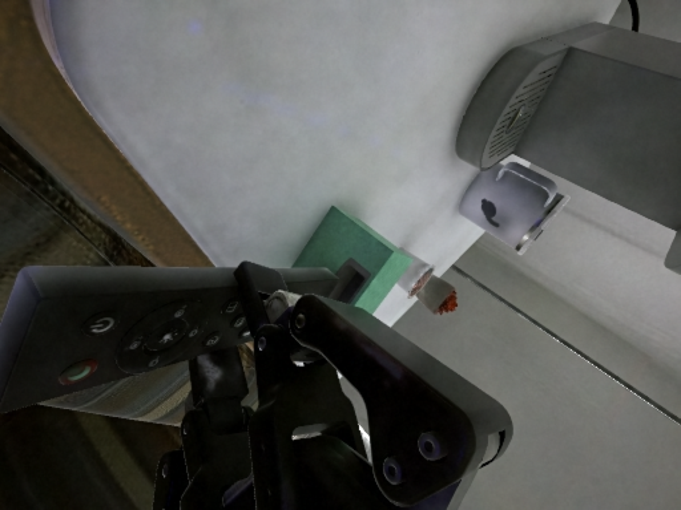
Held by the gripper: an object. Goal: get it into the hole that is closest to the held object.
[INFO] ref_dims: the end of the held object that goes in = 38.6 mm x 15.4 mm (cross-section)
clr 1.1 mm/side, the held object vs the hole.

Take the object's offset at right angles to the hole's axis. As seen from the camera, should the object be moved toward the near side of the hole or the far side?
near
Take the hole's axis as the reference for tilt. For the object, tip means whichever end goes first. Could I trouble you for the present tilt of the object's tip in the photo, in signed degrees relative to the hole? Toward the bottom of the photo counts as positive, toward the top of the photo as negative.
-4°
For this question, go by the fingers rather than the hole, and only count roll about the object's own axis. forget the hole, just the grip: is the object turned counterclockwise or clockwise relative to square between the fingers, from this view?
counterclockwise
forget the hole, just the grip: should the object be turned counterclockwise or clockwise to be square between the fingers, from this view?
clockwise
